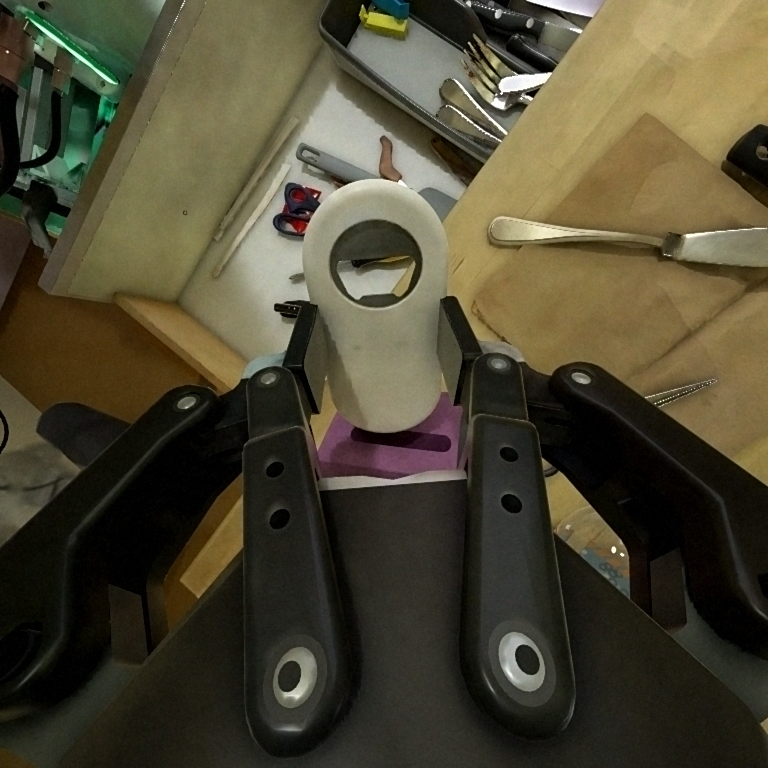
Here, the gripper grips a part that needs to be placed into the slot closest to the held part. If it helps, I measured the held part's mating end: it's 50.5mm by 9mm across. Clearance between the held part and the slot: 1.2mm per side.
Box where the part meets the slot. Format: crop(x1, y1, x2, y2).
crop(110, 210, 570, 670)
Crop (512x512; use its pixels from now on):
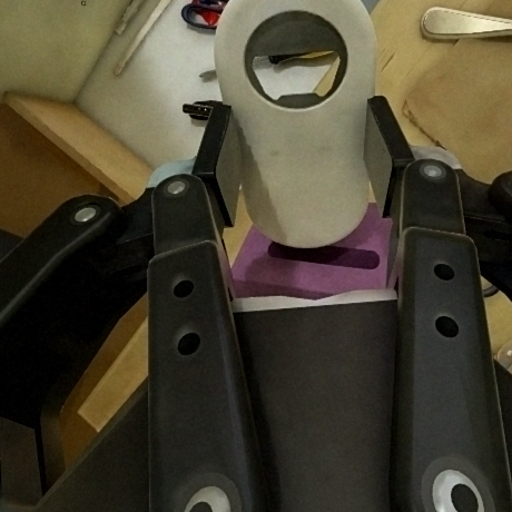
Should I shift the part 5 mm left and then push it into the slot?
Not yet. That move goes the wrong way. Tilt the part's back end 2° closer to the camera, pivoting on its leading end. Twist it 14° clockwise, as seen from its back end. Shift the part 5 mm right. Then slide it straight in.
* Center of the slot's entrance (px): (322, 254)
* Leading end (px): (310, 244)
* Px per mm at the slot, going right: 2.1
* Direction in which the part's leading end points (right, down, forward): [0.07, 0.80, 0.59]
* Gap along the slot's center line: 7 mm
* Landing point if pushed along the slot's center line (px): (311, 254)
